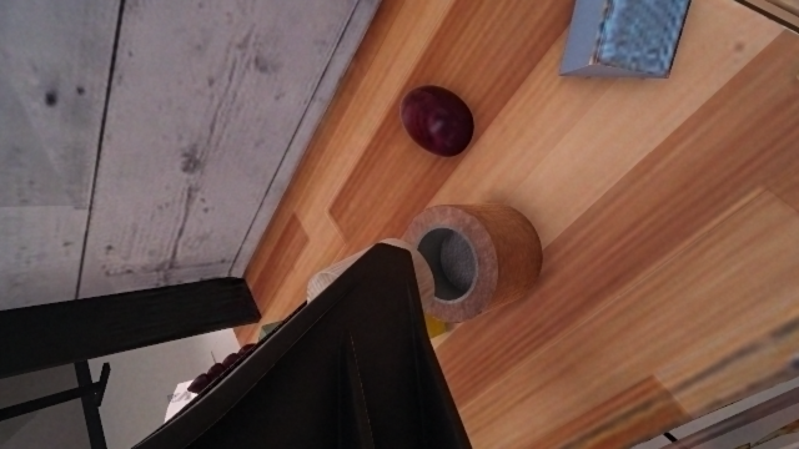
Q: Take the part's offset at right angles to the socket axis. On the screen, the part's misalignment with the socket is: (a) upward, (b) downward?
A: (b) downward
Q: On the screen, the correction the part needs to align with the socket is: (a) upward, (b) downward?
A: (a) upward
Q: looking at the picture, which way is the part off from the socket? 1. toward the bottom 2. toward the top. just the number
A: 1
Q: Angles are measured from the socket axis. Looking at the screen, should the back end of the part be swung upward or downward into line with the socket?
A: upward
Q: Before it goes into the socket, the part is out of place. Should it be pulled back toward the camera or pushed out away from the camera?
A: Pushed out
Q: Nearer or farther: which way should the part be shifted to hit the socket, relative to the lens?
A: Farther
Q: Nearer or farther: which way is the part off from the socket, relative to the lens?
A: Nearer
